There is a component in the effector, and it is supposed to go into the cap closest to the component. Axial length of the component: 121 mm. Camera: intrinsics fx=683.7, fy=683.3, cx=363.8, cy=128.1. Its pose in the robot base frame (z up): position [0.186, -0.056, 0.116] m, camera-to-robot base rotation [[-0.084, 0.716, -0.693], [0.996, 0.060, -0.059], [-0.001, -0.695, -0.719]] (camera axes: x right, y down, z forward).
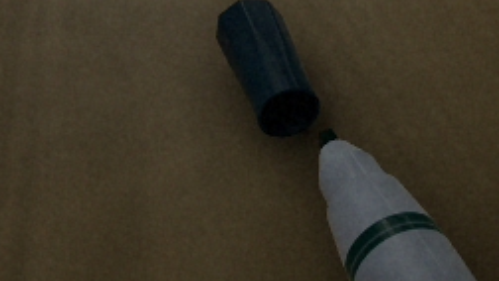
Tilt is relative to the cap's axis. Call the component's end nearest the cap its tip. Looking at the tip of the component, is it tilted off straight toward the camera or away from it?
Away
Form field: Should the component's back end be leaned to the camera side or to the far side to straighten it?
The back end should be leaned 9° to the far side.
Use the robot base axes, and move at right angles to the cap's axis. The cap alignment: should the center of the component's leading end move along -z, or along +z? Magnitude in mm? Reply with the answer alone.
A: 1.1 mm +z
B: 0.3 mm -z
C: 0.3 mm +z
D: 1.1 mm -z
D
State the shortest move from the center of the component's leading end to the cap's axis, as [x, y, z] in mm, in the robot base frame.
[2.0, -4.0, -1.1]
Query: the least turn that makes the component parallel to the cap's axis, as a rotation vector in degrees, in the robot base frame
[-4, 8, 0]
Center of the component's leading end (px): (323, 135)
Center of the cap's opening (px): (289, 113)
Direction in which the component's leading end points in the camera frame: [-0.36, -0.54, 0.76]
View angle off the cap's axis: 45°
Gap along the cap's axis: 10.4 mm
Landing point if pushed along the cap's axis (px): (307, 104)
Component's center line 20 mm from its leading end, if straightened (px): (357, 204)
